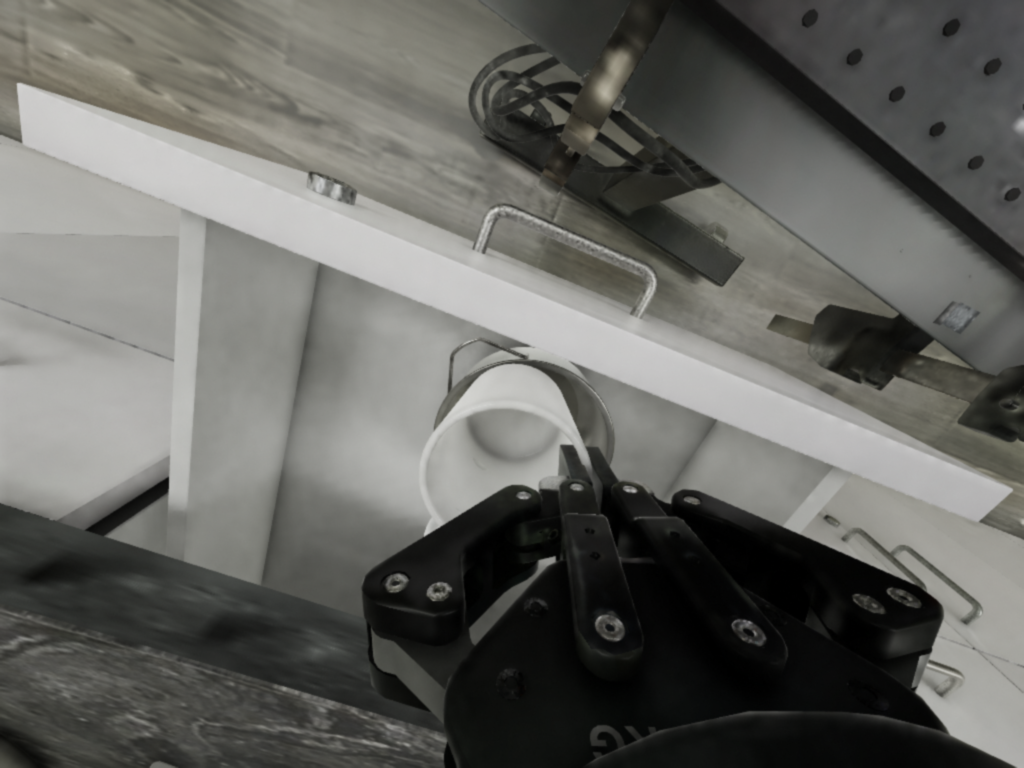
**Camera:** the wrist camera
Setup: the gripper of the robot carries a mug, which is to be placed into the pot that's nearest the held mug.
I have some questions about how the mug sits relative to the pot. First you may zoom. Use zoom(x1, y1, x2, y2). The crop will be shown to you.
zoom(320, 180, 740, 600)
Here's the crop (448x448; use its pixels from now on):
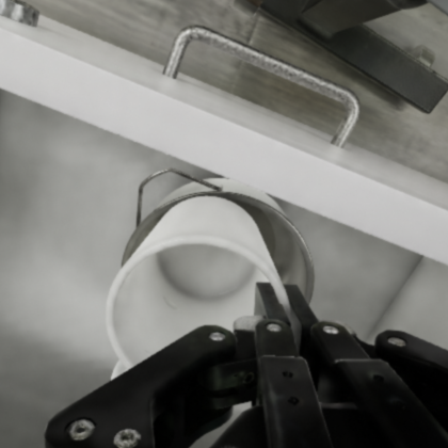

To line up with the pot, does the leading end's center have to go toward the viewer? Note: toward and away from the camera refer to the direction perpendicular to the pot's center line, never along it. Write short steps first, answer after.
Leading end at (207, 249), pot at (216, 284)
Gap along the axis ≈ 5.1 mm
Pushed straight in, it lands at (207, 245)
Its miss has a component of 37.7 px toward the viewer
Scale that way ≈ 1.45 px/mm
Offset = 37.7 / 1.45 = 26.0 mm
So: no

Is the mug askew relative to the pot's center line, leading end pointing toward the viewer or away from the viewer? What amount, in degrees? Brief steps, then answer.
Leading end at (207, 249)
50 mm back along its center line: (202, 286)
If it were straight, that would be at (202, 295)
The difference has a component of 8.8 px toward the viewer
At about 1.85 px/mm, that's 8.8 / 1.85 = 4.8 mm
Its tail end leans asin(4.8 / 50) = 6° that way, so its leading end points away from the viewer
So: away, 6°
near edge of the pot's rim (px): (223, 198)
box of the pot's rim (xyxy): [127, 199, 307, 356]
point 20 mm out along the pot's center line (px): (215, 302)
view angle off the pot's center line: 31°
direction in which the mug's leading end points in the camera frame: [0.05, -0.27, 0.96]
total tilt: 5°
